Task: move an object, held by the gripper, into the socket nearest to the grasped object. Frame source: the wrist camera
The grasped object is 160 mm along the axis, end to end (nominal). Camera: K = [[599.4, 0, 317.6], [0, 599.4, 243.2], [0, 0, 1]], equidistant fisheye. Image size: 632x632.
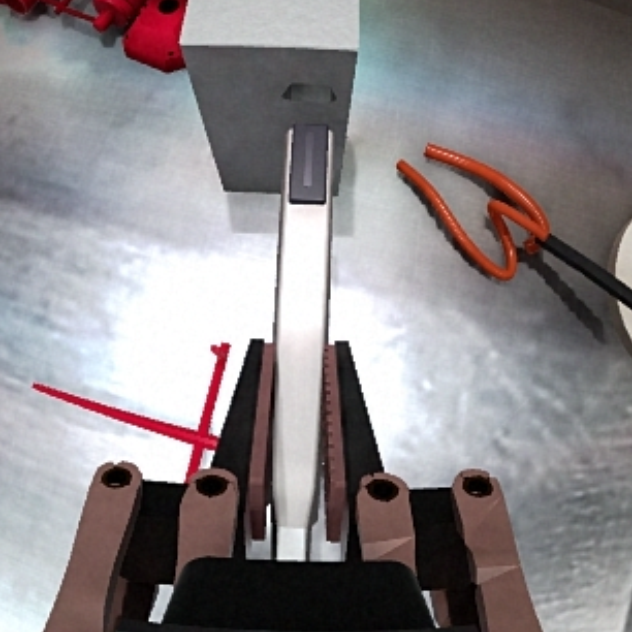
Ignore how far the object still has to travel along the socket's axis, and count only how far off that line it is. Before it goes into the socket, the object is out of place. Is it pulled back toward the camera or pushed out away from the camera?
Pushed out
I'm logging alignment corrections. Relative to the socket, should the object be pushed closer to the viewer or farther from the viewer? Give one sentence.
It should be pushed closer to the viewer.
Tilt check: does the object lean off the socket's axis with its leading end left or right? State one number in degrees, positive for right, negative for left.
-0.2
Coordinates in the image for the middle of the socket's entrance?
(309, 93)
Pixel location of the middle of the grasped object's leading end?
(309, 129)
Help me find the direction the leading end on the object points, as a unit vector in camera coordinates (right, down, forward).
[0.04, -0.95, 0.31]
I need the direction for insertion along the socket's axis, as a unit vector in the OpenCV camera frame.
[0.04, -0.95, 0.31]
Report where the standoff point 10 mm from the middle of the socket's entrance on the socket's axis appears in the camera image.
(307, 118)
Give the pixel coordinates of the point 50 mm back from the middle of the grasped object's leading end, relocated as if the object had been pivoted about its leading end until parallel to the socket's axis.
(302, 273)
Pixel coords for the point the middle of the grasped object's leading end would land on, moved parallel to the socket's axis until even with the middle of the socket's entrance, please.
(311, 96)
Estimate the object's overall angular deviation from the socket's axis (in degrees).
0.3°
